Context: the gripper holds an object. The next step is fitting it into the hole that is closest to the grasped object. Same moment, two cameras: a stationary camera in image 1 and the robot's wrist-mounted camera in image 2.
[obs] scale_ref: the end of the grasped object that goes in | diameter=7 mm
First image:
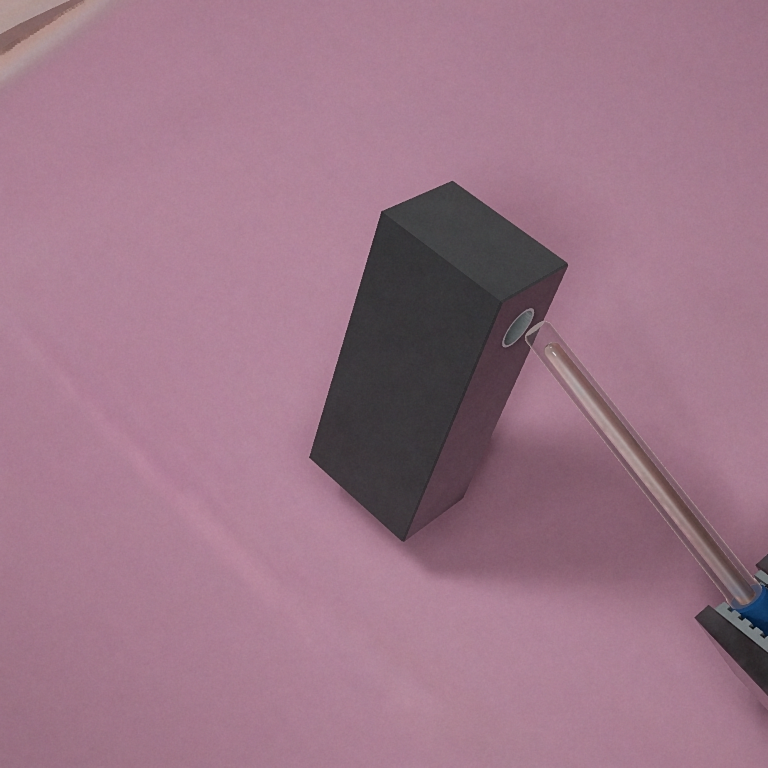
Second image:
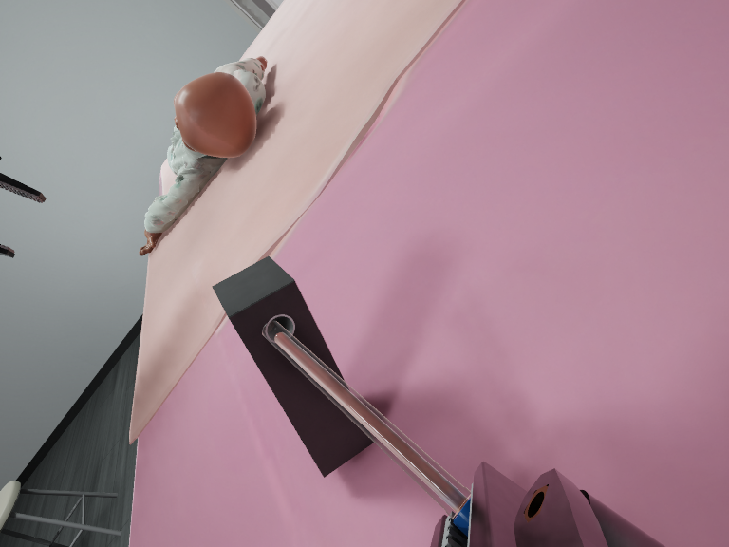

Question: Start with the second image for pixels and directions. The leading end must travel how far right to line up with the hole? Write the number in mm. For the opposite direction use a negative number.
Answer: +5.6

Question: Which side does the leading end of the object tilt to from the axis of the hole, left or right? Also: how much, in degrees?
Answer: Left, 23 degrees

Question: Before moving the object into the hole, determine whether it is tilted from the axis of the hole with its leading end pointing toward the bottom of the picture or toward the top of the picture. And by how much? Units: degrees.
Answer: Up, 22 degrees

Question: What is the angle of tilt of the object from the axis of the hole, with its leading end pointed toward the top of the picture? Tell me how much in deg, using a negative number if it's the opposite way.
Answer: +22

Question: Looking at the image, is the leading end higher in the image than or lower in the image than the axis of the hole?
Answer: Higher

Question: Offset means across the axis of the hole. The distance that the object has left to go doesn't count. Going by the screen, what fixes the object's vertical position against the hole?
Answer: Bring it lower
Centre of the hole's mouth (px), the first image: [518, 327]
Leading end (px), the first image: [534, 328]
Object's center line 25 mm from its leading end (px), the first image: [600, 411]
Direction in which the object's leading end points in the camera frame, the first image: [-0.63, -0.76, -0.16]
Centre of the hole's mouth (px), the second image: [280, 329]
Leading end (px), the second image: [268, 327]
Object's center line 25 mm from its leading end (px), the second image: [316, 371]
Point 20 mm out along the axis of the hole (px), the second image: [297, 351]
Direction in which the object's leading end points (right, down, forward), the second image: [-0.72, -0.53, 0.45]
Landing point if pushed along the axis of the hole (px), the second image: [264, 321]
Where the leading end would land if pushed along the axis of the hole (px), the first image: [517, 314]
